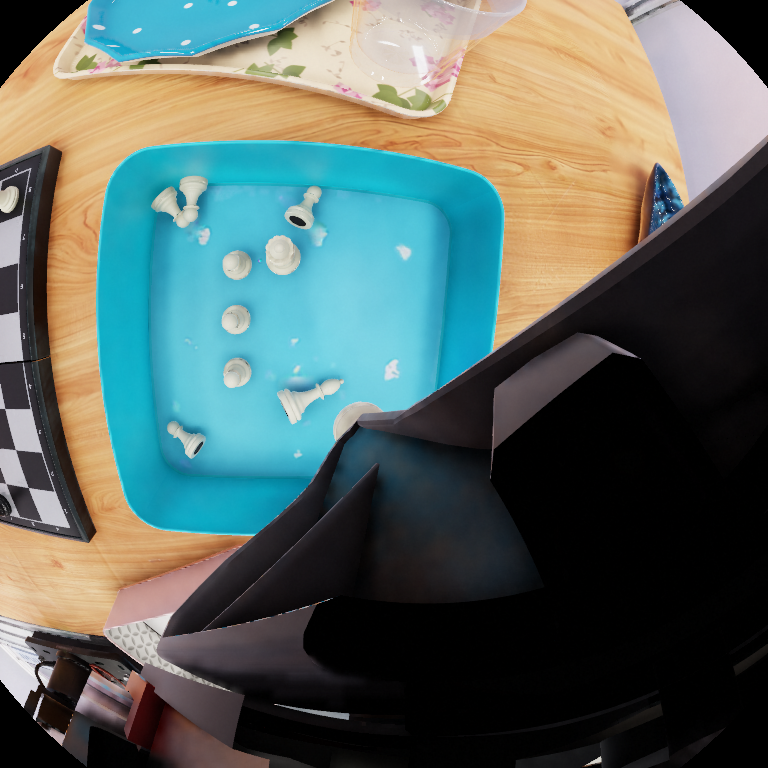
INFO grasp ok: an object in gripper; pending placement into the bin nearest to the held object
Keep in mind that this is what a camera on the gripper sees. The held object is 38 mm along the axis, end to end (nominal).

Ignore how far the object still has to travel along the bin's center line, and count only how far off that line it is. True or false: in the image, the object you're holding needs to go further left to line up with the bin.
True

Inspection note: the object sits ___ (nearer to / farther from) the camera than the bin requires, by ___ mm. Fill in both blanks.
Farther from, 28 mm

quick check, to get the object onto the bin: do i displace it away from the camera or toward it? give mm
toward the camera, 28 mm

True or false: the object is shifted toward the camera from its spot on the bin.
False
